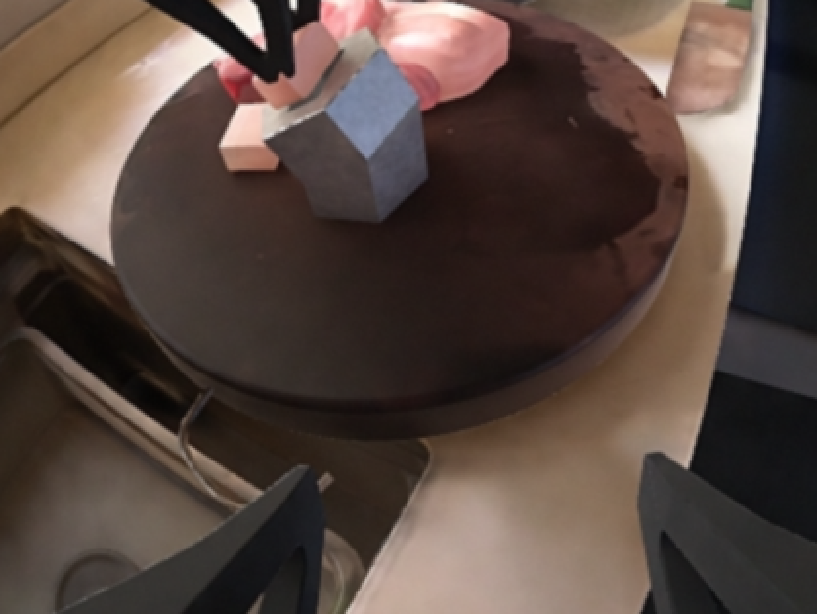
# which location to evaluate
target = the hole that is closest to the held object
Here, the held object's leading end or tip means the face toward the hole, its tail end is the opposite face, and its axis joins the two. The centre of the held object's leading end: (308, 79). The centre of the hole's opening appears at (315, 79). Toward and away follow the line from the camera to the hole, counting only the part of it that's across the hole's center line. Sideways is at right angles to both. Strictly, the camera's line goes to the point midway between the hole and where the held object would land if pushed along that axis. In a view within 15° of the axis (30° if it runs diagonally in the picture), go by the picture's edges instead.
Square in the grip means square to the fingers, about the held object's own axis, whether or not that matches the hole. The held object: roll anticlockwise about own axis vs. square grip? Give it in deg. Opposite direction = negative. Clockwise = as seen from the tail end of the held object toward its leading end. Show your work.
Across its leading end, its midline runs from (290, 106) to (326, 55)
Square in the fingers, that would run from (295, 103) to (321, 57)
So it's rolled about 10° clockwise
Answer: -10
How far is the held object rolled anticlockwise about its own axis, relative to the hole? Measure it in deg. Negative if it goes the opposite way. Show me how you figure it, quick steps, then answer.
Across its leading end, its midline runs from (290, 106) to (326, 55)
Matched to the hole, that would run from (294, 104) to (322, 57)
So it's rolled about 8° clockwise
Answer: -8
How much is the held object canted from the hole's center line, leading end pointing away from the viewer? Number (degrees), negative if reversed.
0
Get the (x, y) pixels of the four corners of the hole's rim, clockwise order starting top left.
(313, 64), (346, 46), (319, 96), (284, 114)
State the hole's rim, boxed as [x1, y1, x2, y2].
[284, 46, 346, 114]
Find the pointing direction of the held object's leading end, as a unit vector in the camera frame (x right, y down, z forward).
[0.49, 0.64, 0.59]
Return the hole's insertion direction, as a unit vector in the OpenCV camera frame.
[0.50, 0.63, 0.60]
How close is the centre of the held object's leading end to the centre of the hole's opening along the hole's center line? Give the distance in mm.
2.1 mm
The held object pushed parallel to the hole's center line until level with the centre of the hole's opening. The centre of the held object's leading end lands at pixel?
(311, 82)
